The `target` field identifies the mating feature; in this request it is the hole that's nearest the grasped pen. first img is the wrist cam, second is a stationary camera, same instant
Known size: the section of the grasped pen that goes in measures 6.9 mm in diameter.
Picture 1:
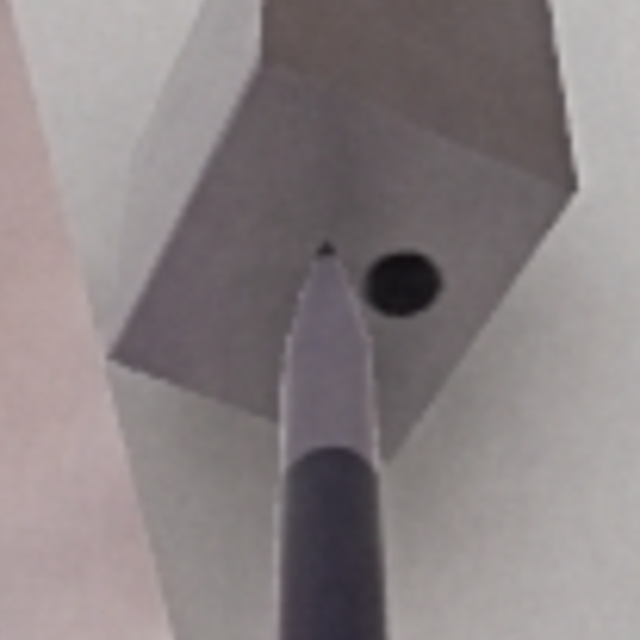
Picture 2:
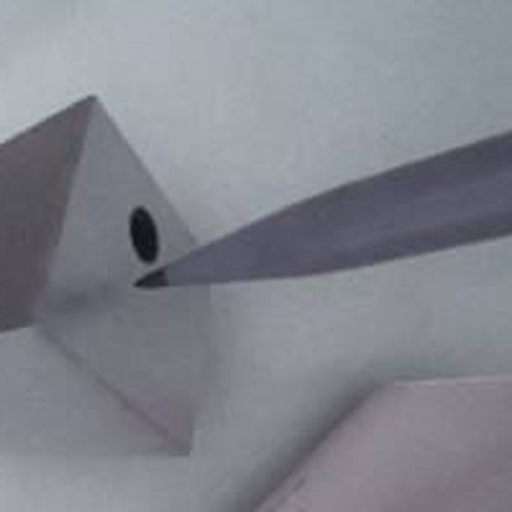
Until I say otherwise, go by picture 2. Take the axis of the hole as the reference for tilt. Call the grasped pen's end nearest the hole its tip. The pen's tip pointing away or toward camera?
away

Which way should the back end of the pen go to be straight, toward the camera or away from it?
Away from the camera, by 5°.

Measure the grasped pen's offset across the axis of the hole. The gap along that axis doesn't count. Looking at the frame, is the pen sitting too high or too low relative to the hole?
Too low

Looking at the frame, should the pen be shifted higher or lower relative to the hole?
Higher

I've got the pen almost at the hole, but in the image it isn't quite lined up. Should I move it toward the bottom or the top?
top

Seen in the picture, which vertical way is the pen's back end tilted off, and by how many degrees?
Up, 2°

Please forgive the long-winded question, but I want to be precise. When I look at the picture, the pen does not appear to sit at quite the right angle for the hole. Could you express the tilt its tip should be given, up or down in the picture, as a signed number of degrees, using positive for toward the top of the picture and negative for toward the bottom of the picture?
+2°

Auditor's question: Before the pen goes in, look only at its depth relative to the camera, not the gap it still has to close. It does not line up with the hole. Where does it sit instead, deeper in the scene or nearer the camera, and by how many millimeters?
Nearer the camera, 7.8 mm

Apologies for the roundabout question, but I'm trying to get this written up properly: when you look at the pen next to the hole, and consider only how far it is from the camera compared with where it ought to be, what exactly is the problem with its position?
It's too close to the camera
